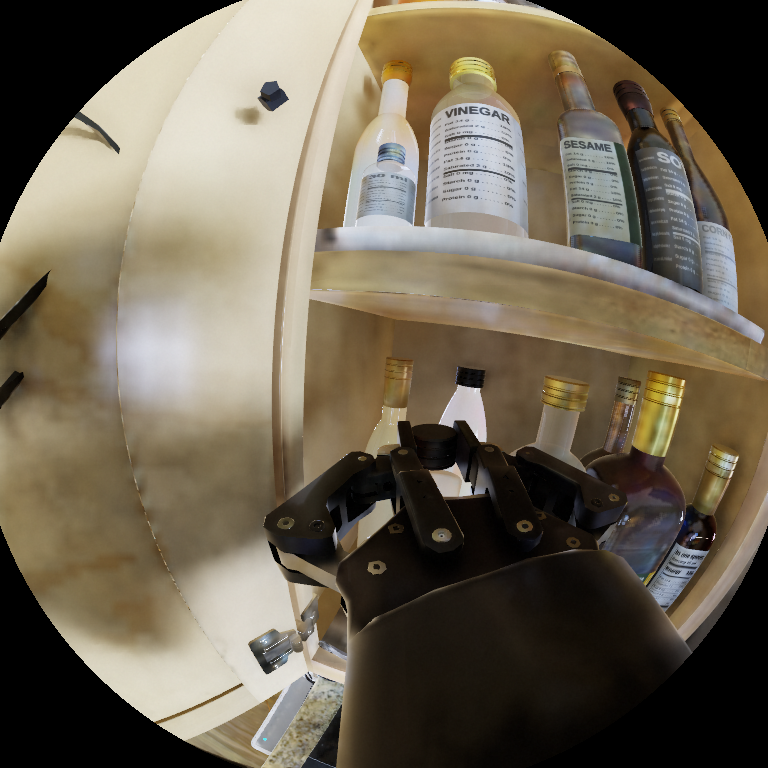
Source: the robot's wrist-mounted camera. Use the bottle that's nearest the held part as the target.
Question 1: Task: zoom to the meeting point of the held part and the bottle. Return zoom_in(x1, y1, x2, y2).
zoom_in(370, 400, 480, 510)
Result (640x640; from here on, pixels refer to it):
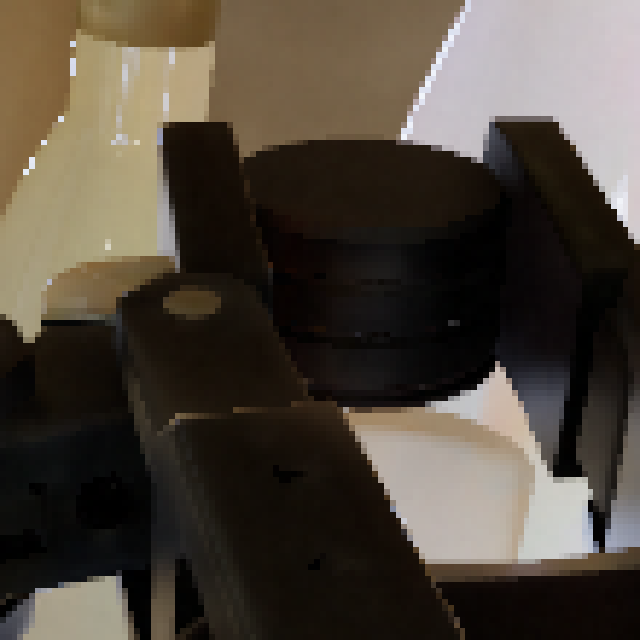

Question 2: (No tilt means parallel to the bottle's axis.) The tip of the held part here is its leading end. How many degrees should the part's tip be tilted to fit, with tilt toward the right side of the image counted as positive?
-5°

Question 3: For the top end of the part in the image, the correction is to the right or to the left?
right

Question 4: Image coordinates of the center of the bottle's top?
[422, 459]

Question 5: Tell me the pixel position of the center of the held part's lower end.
[358, 348]

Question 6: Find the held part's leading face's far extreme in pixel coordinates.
[370, 293]

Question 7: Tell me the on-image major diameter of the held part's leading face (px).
282

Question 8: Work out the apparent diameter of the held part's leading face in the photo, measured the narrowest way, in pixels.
120

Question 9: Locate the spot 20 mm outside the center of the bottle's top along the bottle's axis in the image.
[454, 293]

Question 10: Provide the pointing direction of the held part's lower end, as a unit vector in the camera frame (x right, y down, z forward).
[0.00, 0.98, 0.18]

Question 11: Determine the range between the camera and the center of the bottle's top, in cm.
18.1 cm

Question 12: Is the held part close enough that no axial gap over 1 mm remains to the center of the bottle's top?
no

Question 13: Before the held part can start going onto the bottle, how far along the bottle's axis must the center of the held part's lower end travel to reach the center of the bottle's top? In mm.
12.3 mm

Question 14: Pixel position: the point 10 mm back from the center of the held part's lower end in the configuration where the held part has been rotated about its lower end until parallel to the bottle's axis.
[372, 261]

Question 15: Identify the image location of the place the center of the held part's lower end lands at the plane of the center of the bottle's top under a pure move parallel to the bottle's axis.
[340, 448]
